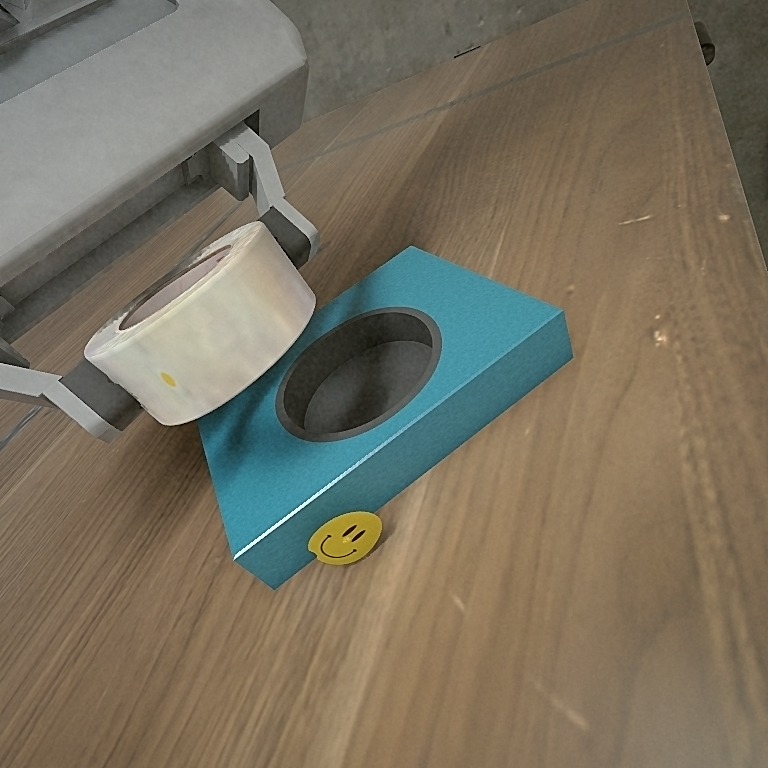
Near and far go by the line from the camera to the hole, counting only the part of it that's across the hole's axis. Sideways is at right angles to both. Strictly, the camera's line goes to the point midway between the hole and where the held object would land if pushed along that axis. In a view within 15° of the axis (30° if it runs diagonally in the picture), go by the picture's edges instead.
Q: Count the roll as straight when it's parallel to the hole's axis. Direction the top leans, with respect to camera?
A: Away from the camera.
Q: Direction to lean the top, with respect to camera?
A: Toward the camera.
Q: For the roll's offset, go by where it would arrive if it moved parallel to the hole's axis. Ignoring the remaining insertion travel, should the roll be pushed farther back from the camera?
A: Yes.
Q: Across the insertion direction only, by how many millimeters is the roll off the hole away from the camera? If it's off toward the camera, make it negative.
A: -7.4 mm
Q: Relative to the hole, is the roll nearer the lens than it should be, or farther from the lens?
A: Nearer
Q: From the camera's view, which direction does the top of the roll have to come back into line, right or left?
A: Right
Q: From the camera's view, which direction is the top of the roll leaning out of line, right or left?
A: Left
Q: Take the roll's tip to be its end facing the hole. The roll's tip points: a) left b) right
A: b
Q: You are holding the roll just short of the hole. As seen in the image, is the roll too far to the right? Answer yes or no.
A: No
